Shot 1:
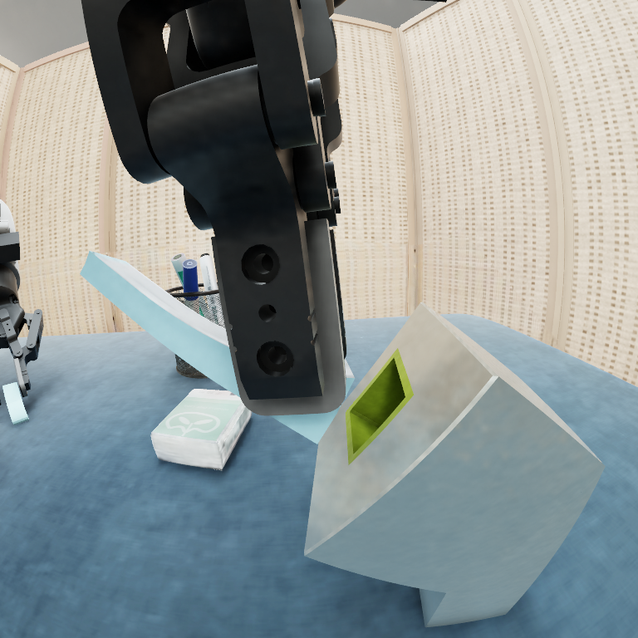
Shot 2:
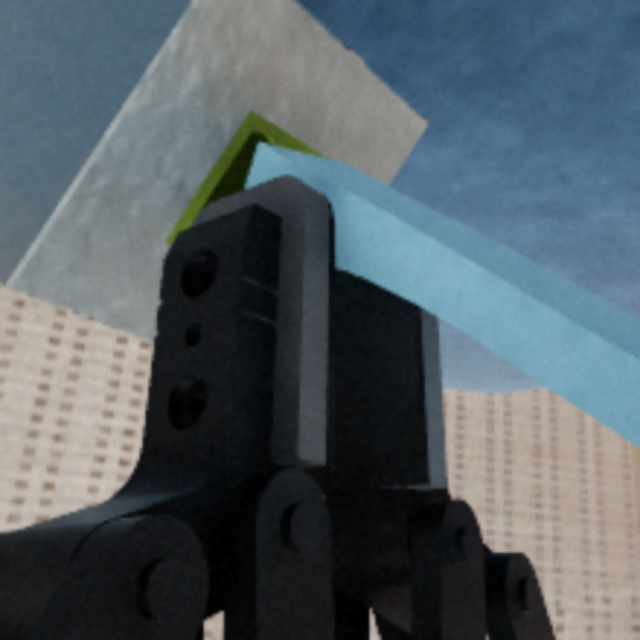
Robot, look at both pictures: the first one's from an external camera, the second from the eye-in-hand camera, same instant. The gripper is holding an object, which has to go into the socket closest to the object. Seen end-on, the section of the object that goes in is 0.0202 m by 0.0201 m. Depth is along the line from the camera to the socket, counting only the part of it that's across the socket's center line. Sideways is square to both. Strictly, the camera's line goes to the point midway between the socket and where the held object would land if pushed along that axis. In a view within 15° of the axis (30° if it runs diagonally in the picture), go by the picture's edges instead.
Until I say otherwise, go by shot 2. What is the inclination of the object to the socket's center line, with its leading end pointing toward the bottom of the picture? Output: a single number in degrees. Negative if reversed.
1

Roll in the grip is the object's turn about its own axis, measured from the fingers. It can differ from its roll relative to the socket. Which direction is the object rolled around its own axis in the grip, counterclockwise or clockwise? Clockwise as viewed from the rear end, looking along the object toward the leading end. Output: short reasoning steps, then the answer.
Across its leading end, its midline runs from (266,258) to (308,151)
Square in the fingers, that would run from (257,255) to (316,154)
So it's rolled about 11° counterclockwise
Answer: counterclockwise

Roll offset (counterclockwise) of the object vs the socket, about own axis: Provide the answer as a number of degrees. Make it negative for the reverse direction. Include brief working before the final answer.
Across its leading end, its midline runs from (266,258) to (308,151)
Matched to the socket, that would run from (256,254) to (317,155)
So it's rolled about 14° counterclockwise
Answer: 14

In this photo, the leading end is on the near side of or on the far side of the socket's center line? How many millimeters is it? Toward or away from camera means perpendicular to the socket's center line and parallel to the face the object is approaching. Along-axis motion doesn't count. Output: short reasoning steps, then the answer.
Shot 2: leading end at (286,205), socket at (267,208)
Shot 1: leading end at (333,402), socket at (373,405)
Let g be the gap along the axis, d the offset away from shot 2's camera, and s the offset downward in shot 2
s ≈ -2.3 mm
In shot 2 it looks 2.3 mm out along the axis: 0.62 g + 0.78 d + 0.01 s = 2.3
In shot 1 it looks 9.1 mm out along the axis: 0.93 g + 0.34 d - 0.16 s = 9.1
Solving: g = 11.7 mm, d = -6.3 mm
Answer: 6.3 mm to the near side

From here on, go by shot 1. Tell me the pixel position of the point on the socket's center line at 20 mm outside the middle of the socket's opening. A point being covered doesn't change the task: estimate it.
(314,369)

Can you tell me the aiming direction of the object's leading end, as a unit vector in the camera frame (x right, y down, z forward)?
[0.85, 0.52, 0.07]

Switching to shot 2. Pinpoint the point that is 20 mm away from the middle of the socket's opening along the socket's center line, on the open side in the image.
(332,252)

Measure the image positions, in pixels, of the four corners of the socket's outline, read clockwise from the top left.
(257,121), (343,182), (275,287), (181,239)

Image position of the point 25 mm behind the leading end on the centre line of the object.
(387,264)

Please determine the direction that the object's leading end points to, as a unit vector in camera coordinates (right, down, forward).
[-0.63, -0.35, 0.70]

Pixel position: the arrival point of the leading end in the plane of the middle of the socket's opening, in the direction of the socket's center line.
(250,181)

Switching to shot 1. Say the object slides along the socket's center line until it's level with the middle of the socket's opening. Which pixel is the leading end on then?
(370,423)
